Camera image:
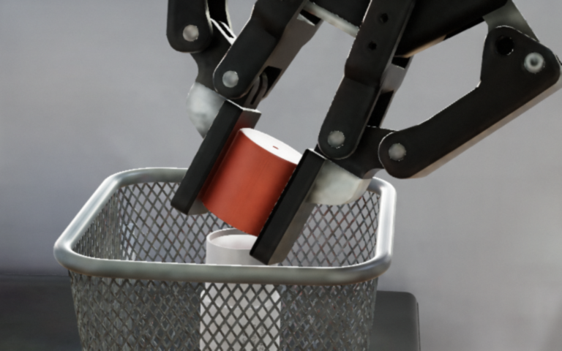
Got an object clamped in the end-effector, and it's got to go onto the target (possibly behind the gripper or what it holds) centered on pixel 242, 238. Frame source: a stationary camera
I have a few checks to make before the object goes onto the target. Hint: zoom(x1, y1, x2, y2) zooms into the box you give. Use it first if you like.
zoom(160, 120, 310, 270)
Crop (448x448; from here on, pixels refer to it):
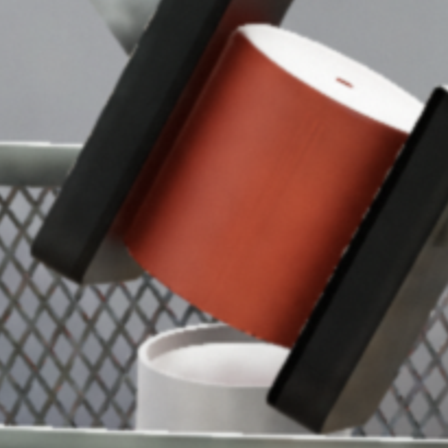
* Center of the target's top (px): [245, 354]
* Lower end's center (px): [233, 292]
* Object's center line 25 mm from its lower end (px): [341, 89]
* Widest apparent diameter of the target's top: 213 px
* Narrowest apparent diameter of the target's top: 64 px
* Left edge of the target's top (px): [137, 351]
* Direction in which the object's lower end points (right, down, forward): [-0.46, 0.86, 0.21]
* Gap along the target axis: 7.6 mm
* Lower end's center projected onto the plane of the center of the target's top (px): [231, 360]
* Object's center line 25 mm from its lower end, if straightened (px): [238, 63]
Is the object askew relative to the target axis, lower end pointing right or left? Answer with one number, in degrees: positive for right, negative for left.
-26.0
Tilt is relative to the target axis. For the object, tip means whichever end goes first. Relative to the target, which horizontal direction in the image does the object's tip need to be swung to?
Right
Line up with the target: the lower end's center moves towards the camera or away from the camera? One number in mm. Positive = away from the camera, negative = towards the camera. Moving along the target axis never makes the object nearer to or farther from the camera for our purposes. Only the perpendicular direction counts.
2.4
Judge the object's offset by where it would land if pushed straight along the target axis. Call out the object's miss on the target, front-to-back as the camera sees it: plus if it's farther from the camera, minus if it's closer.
-2.4 mm
